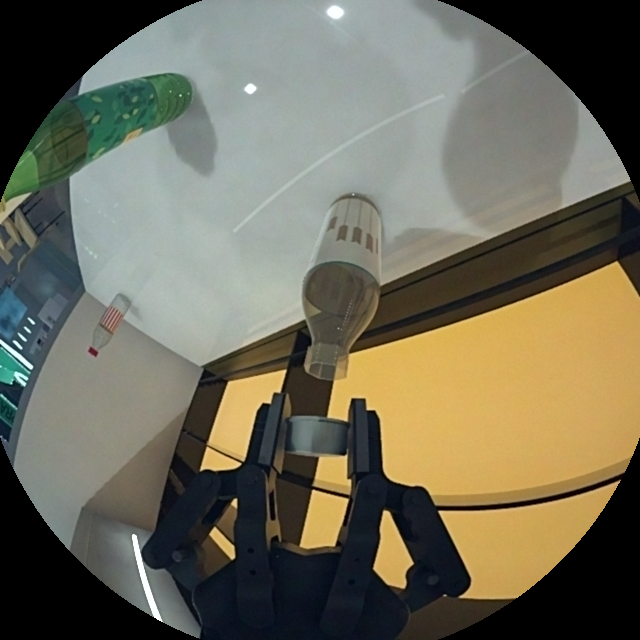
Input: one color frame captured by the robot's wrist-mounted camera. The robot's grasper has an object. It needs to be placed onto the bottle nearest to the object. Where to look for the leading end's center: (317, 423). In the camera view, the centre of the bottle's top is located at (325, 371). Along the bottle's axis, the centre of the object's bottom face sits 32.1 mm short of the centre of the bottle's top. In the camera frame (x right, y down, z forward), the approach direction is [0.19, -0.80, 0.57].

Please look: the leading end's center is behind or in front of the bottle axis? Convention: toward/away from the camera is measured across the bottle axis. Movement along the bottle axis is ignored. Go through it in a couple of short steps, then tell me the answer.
Leading end at (317, 423), bottle at (325, 371)
Gap along the axis ≈ 32.1 mm
Pushed straight on, it lands at (329, 366)
Its miss has a component of 5.7 px toward the viewer
Scale that way ≈ 0.69 px/mm
Offset = 5.7 / 0.69 = 8.3 mm
Answer: in front
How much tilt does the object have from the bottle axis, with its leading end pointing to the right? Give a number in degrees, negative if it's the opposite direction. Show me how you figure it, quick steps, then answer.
Leading end at (317, 423)
10 mm back along its center line: (316, 442)
If it were straight, that would be at (313, 442)
The difference has a component of 2.4 px to the right
At about 2.07 px/mm, that's 2.4 / 2.07 = 1.2 mm
Its back end leans asin(1.2 / 10) = 7° that way, so its leading end points to the left
Answer: -7
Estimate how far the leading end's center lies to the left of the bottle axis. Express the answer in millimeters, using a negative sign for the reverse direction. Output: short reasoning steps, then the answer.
Leading end at (317, 423), bottle at (325, 371)
Gap along the axis ≈ 32.1 mm
Pushed straight on, it lands at (329, 366)
Its miss has a component of 2.2 px to the right
Scale that way ≈ 1.78 px/mm
Offset = 2.2 / 1.78 = 1.2 mm
Answer: -1.2
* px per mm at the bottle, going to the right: 1.7
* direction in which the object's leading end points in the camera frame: [0.07, -0.80, 0.59]
